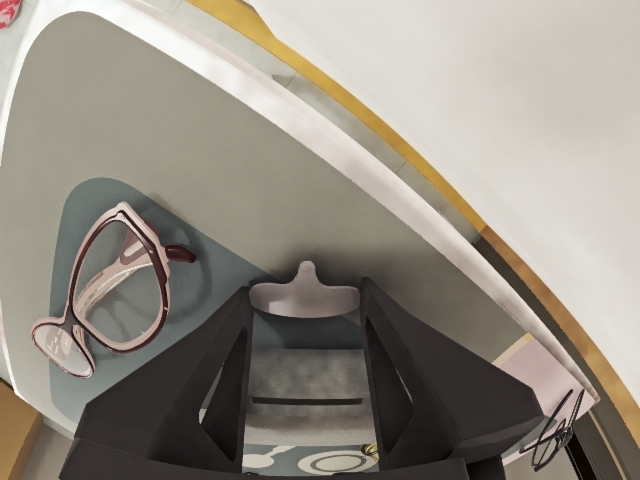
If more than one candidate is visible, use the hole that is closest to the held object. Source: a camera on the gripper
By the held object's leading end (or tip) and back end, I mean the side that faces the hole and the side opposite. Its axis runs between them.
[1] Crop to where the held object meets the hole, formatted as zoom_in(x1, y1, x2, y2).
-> zoom_in(210, 260, 410, 460)
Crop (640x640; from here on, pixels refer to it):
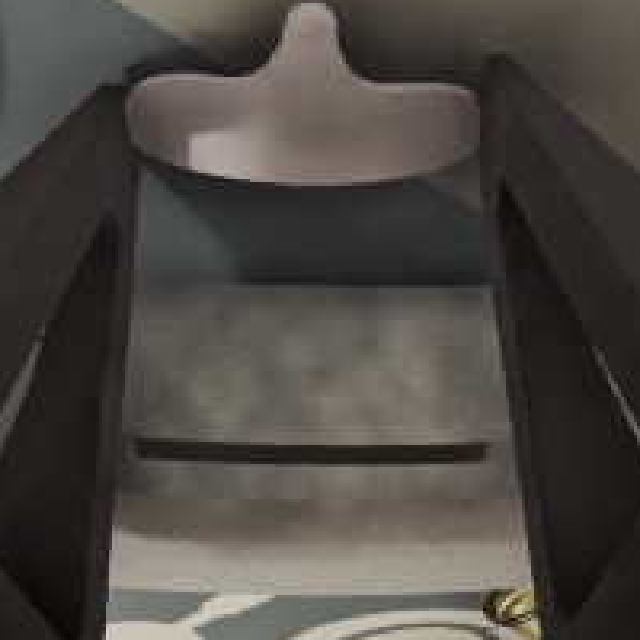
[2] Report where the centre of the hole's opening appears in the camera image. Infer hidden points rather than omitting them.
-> x=312, y=455
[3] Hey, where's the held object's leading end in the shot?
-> x=298, y=181
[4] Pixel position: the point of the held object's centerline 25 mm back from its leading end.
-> x=310, y=23
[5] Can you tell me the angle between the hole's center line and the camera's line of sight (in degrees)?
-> 30.7°
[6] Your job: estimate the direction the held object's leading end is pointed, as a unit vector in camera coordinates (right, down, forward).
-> [-0.09, 0.84, 0.53]
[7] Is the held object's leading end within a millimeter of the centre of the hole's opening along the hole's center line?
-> no
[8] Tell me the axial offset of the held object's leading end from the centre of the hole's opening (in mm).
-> 24.1 mm
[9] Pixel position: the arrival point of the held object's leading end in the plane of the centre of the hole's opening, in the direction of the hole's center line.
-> x=292, y=303
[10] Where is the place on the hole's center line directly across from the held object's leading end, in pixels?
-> x=322, y=342
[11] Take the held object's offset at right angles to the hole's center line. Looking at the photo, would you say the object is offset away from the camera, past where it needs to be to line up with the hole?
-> Yes
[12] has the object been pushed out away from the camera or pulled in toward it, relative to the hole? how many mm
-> pushed out away from the camera, 25.1 mm
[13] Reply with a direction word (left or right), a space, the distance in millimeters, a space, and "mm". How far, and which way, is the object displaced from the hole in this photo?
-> left 3.9 mm
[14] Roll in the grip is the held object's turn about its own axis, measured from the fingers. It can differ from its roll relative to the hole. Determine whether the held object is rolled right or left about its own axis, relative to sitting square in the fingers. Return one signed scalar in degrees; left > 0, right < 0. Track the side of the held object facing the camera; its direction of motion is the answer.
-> -0.6
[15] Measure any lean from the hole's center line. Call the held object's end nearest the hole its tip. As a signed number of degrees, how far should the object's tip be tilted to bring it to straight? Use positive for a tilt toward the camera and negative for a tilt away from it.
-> +3.2°
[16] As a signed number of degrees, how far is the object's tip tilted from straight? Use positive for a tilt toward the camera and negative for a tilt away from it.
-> -3.2°
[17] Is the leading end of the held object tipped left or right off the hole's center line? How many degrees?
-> left, 1.0°
